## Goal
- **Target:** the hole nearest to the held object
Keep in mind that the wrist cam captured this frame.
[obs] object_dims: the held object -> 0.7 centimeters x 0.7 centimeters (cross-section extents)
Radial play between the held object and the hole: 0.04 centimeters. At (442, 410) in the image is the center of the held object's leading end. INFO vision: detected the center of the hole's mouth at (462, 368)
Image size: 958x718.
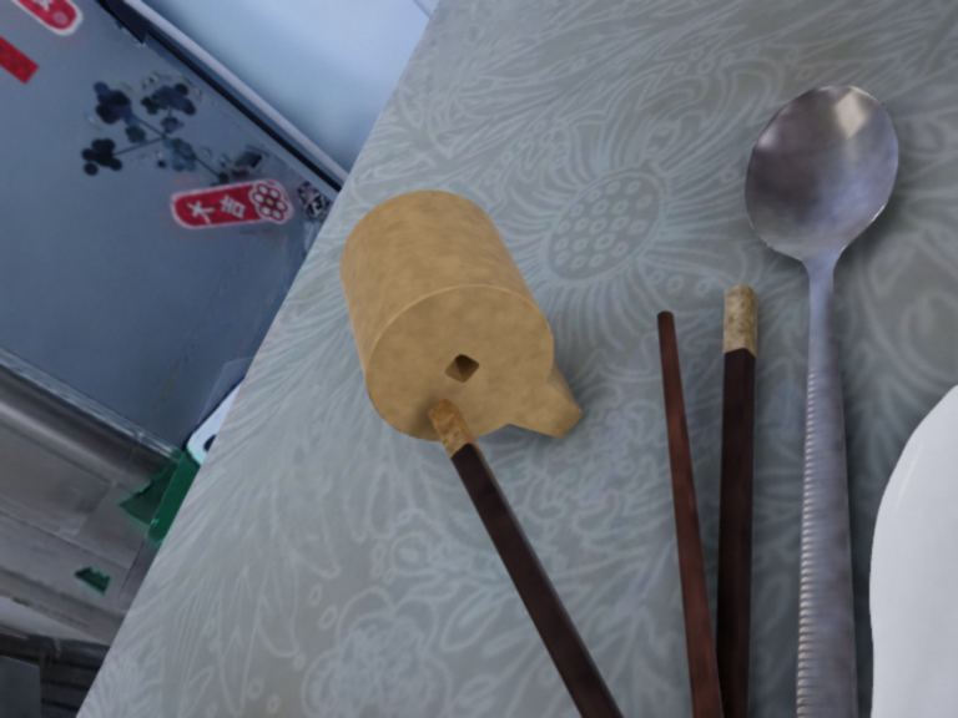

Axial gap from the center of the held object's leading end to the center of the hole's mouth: 6.5 mm
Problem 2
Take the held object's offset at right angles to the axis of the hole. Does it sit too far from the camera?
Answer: Yes.
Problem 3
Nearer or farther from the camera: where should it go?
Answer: nearer
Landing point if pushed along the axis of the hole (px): (437, 395)
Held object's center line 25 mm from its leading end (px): (470, 463)
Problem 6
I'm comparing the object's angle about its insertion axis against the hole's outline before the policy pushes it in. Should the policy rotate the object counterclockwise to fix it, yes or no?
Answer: Yes.
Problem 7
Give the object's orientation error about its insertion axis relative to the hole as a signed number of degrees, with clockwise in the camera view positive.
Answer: 12°
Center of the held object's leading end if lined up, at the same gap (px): (467, 382)
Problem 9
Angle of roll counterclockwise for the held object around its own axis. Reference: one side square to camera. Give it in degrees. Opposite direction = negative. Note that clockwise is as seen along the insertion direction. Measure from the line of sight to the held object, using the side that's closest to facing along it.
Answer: 18
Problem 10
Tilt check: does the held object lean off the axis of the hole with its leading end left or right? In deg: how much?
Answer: 5° left
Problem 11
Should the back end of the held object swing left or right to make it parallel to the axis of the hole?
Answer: Left
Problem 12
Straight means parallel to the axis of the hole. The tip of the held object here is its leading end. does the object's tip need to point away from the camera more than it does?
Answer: no
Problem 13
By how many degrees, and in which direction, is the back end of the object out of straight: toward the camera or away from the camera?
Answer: 4°, toward the camera
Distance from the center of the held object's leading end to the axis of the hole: 10.6 mm
